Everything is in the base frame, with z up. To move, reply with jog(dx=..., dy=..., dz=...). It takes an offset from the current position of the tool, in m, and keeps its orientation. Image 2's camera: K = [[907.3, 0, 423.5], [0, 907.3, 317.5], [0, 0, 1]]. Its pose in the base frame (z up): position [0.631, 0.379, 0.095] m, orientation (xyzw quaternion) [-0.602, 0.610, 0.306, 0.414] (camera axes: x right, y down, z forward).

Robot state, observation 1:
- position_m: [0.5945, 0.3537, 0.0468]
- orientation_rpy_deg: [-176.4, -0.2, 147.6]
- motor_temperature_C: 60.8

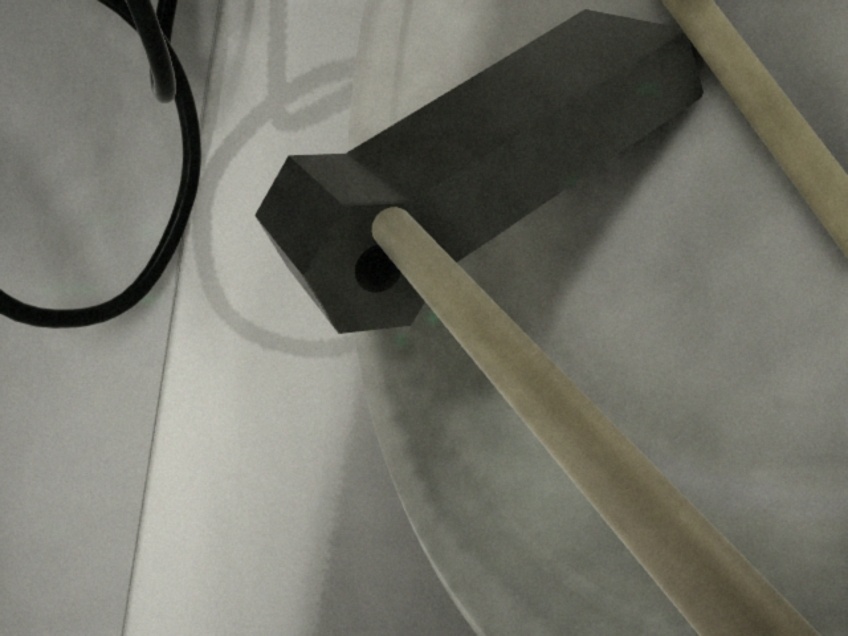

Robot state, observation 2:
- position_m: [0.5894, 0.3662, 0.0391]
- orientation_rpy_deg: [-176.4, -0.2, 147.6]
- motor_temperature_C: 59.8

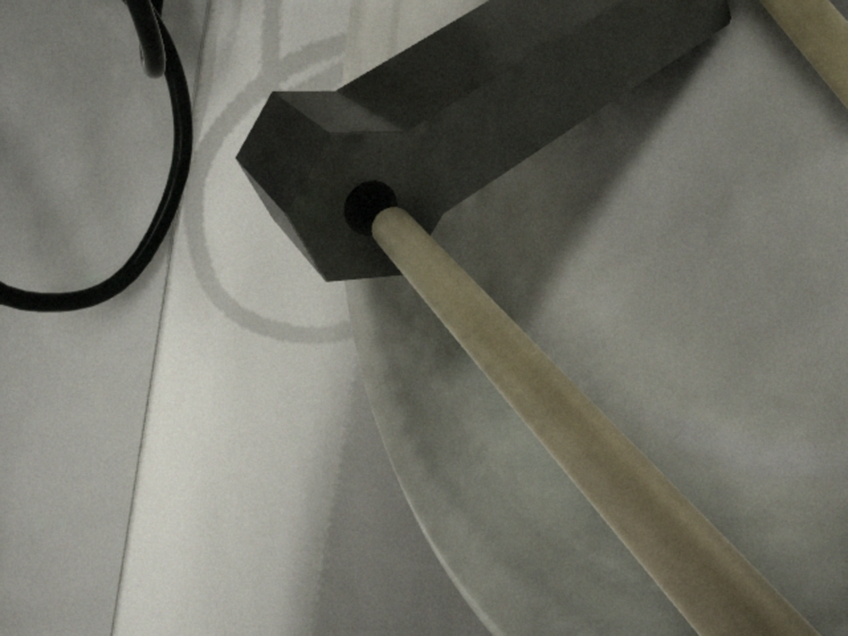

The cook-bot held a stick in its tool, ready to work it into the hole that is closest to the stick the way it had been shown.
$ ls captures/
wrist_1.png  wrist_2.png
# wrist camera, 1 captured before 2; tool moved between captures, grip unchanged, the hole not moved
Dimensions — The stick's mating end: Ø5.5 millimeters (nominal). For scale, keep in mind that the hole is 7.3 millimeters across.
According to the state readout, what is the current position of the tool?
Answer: [0.5894, 0.3662, 0.0391]
